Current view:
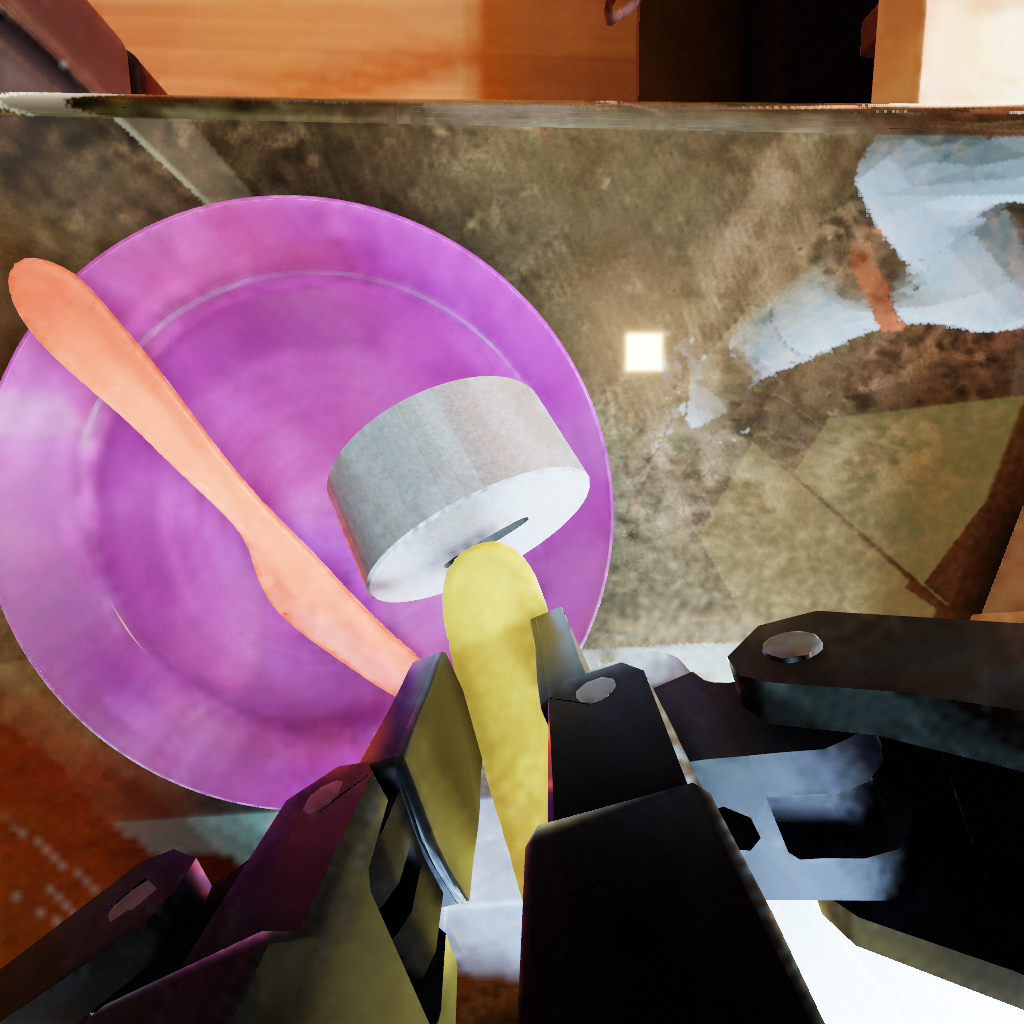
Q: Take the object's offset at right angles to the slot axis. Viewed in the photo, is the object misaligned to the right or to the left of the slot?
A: Left
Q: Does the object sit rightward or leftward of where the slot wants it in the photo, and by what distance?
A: Leftward, 2 mm
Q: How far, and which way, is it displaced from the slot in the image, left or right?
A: 2 mm left
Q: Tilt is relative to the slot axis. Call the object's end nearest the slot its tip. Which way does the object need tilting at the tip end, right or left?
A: Left
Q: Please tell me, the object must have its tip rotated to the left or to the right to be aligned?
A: To the left.
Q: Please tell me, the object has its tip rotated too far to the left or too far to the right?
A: Too far to the right.
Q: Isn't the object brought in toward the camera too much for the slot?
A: Yes
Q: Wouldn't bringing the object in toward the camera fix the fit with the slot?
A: No
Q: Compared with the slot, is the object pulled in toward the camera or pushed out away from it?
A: Pulled in
